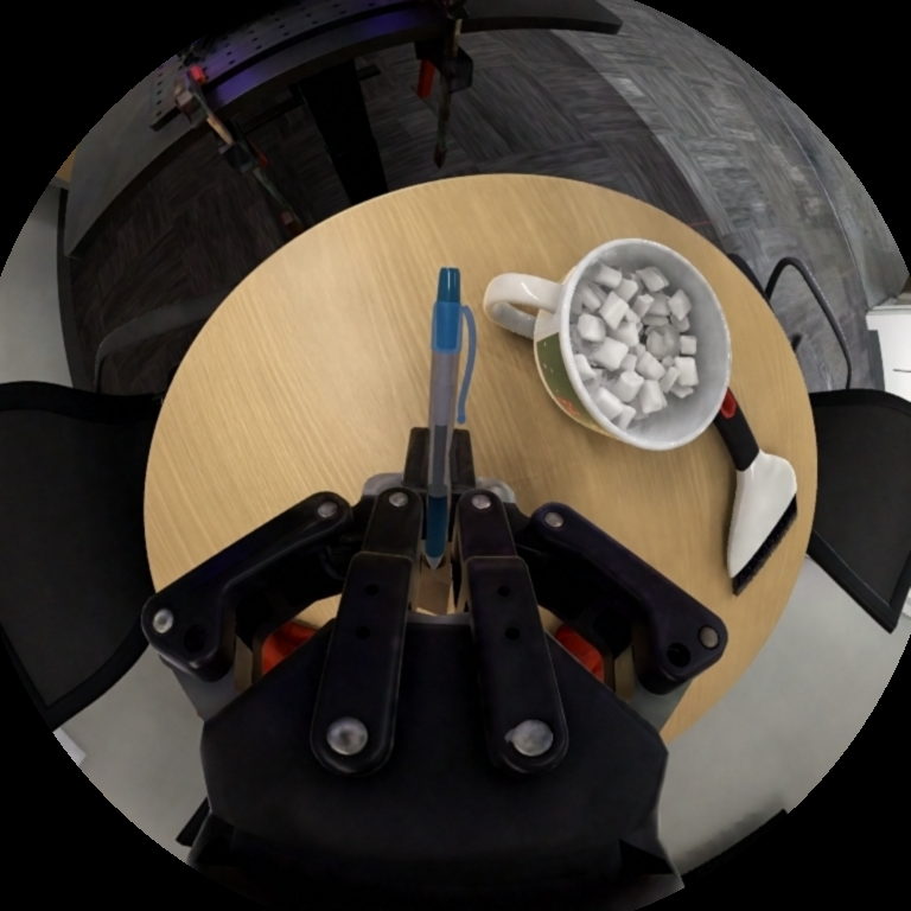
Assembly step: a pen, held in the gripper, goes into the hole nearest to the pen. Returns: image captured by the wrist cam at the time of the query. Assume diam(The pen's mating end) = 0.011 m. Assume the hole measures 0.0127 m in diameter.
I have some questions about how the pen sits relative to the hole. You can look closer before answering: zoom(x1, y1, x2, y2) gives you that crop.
zoom(370, 490, 490, 610)
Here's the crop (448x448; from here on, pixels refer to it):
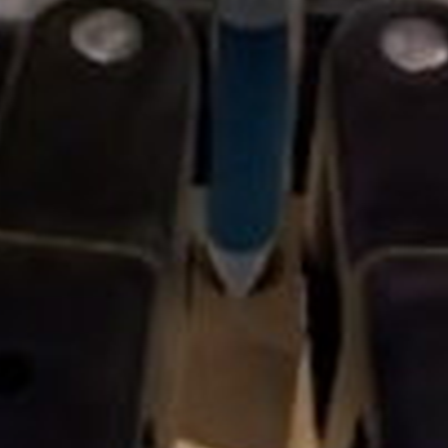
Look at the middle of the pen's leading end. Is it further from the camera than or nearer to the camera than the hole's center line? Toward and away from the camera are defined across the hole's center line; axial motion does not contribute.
nearer
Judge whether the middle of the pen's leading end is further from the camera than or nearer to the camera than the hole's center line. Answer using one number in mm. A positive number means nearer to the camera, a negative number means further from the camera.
6.8
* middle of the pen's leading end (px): (237, 293)
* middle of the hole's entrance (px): (240, 260)
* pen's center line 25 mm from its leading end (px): (243, 172)
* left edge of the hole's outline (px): (195, 257)
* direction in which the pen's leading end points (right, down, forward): [-0.08, 0.83, 0.55]
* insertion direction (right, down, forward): [-0.08, 0.83, 0.55]
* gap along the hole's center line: 1.0 mm
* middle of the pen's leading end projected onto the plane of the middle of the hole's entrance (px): (237, 297)
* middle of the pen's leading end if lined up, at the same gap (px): (240, 256)
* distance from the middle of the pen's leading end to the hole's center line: 6.8 mm
